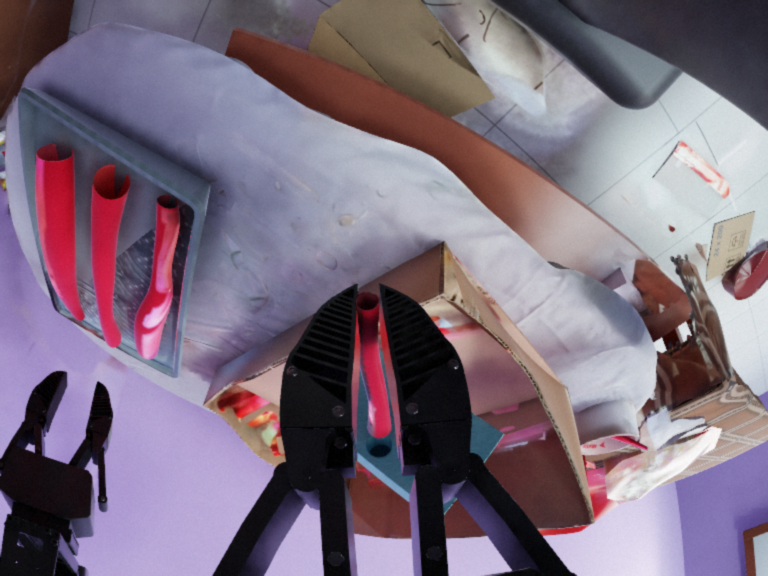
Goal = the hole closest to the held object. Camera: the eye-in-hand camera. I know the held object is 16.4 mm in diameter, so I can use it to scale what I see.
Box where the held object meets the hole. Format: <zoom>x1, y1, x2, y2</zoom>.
<zoom>340, 390, 440, 490</zoom>
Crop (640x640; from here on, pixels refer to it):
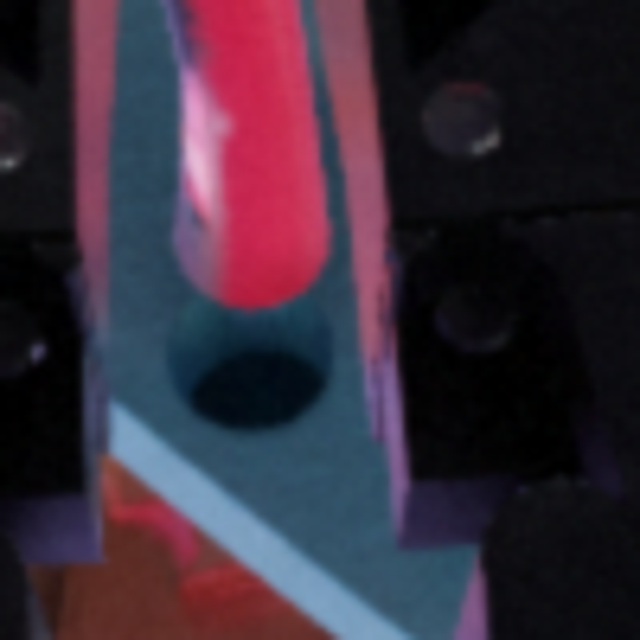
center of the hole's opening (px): [250, 352]
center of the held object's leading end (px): [252, 238]
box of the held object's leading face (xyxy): [175, 168, 328, 309]
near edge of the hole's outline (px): [262, 431]
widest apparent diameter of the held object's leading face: 154 px
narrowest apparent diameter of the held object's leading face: 139 px
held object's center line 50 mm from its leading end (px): [228, 41]
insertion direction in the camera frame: [0.04, 0.67, 0.74]
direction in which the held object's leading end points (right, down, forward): [0.03, 0.67, 0.74]
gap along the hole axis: 10.7 mm
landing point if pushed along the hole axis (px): [256, 272]

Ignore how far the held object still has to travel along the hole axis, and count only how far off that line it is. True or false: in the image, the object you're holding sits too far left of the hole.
False

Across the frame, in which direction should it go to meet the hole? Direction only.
left

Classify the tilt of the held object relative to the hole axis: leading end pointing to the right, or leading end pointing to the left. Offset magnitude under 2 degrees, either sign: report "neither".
neither

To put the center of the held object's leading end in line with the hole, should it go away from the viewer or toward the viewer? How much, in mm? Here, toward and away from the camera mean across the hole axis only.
toward, 9.4 mm
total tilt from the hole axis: 1 degree
